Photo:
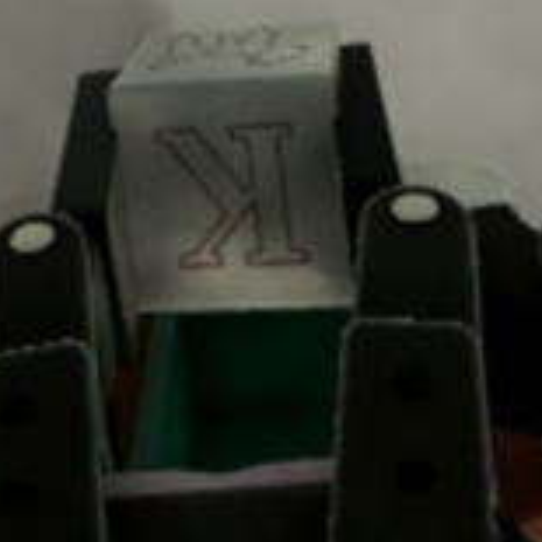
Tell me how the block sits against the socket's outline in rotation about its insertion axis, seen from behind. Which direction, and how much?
Clockwise, 3 degrees
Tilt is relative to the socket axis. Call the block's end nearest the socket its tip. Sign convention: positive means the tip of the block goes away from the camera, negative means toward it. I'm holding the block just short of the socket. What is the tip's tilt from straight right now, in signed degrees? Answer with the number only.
-12
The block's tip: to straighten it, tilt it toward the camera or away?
Away, by 12°.
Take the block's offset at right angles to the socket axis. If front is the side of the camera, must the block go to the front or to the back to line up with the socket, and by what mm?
To the front, 10.3 mm.
